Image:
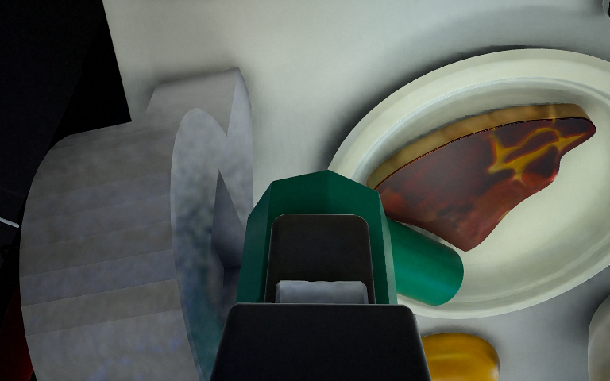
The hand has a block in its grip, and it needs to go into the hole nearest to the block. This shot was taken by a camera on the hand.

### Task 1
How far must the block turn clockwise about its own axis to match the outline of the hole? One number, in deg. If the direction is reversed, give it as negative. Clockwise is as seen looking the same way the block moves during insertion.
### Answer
-1

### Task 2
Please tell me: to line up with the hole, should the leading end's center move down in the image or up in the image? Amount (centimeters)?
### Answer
0.47 cm up

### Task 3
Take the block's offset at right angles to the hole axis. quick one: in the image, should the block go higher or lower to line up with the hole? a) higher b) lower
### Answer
a

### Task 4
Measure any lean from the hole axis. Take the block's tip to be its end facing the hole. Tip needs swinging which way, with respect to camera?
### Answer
Toward the camera.

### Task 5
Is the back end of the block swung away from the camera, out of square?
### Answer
No
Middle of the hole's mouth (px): (236, 273)
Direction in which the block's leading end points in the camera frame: [-0.96, 0.20, 0.21]
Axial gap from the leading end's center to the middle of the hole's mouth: 0.31 cm
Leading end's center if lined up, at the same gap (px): (247, 271)
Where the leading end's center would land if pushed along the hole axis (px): (238, 291)
